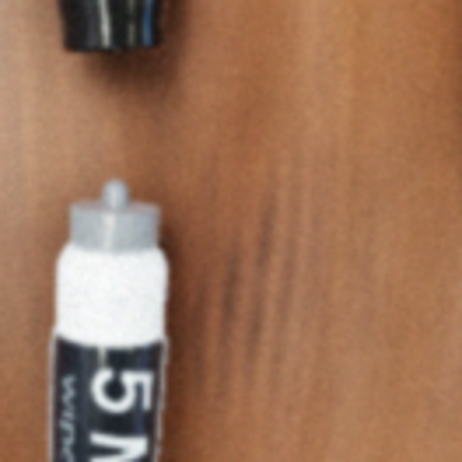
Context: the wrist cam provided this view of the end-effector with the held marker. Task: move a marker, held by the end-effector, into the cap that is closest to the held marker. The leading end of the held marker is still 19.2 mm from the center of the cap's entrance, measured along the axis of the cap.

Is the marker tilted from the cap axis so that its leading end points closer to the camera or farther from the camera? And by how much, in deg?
1 degree farther
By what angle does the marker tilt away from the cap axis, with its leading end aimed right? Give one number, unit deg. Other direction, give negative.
+4
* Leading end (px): (116, 180)
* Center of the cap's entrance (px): (113, 49)
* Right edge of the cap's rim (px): (161, 48)
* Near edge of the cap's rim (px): (113, 48)
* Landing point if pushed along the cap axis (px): (111, 49)
